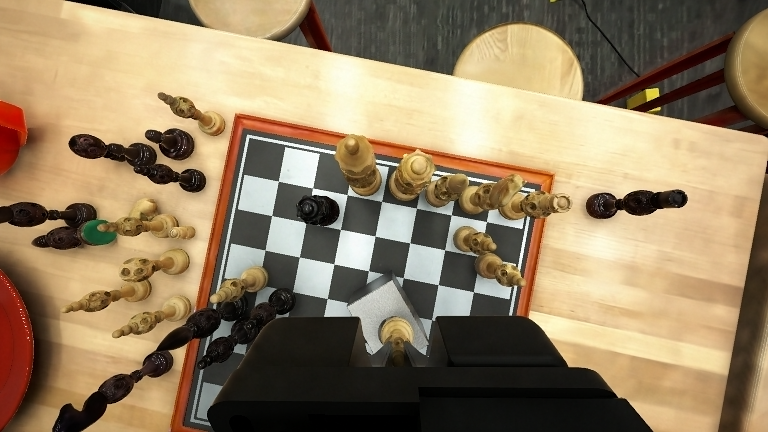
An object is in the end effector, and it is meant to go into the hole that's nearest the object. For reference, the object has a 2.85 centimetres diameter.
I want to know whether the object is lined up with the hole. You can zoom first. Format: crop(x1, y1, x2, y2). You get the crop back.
crop(320, 242, 510, 432)
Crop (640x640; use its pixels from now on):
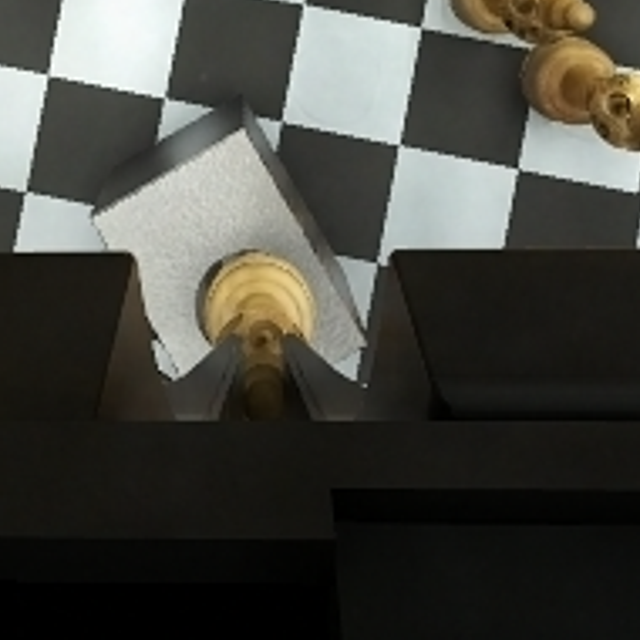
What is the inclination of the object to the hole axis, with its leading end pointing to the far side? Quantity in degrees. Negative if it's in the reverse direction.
13
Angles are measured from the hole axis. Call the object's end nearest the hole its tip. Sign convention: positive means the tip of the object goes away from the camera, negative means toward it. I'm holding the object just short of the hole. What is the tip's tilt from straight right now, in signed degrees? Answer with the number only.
13
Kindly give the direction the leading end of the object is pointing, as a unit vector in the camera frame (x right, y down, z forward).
[0.04, 0.25, 0.97]
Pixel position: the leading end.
[259, 312]
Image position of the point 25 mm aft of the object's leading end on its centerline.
[260, 339]
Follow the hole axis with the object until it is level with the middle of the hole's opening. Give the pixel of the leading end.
[257, 291]
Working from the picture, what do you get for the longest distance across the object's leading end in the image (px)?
122 px
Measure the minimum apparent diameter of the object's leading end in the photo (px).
110 px
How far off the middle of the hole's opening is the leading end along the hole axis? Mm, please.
11.9 mm
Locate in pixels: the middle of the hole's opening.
[249, 306]
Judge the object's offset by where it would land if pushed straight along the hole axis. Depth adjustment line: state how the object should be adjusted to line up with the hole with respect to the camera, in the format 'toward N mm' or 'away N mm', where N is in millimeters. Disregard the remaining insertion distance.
away 4.0 mm
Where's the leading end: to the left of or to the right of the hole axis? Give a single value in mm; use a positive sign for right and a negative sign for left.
2.4
